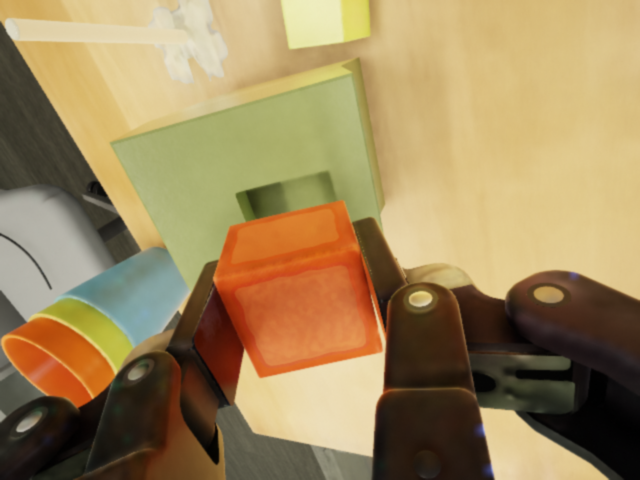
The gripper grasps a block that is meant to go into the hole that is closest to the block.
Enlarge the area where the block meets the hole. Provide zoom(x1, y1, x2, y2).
zoom(160, 100, 420, 360)
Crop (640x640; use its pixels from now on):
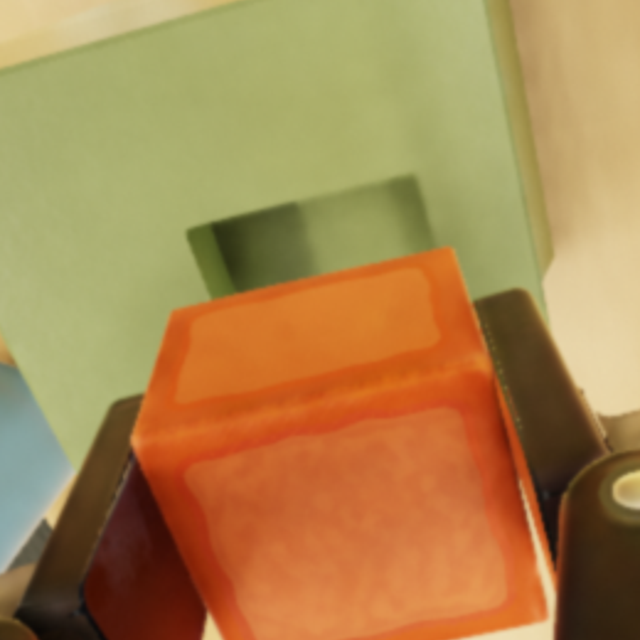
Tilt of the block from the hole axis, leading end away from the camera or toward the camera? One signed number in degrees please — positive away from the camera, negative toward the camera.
-0.1
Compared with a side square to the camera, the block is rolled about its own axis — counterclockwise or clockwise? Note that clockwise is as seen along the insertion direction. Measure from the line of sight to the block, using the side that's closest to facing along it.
counterclockwise
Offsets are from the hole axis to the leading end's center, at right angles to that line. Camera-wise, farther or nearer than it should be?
Nearer
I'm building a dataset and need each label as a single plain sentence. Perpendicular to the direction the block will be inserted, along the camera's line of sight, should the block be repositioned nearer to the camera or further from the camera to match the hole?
It should be repositioned further from the camera.
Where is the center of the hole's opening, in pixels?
(333, 305)
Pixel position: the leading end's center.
(348, 396)
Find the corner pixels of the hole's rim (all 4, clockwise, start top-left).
(182, 229), (416, 167), (468, 372), (261, 424)
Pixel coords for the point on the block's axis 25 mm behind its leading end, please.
(352, 517)
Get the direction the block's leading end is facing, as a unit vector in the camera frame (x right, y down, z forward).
[-0.07, -0.48, 0.87]
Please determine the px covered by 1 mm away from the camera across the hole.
5.3
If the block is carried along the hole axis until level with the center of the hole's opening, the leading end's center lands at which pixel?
(345, 288)
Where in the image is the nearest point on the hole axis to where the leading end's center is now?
(332, 415)
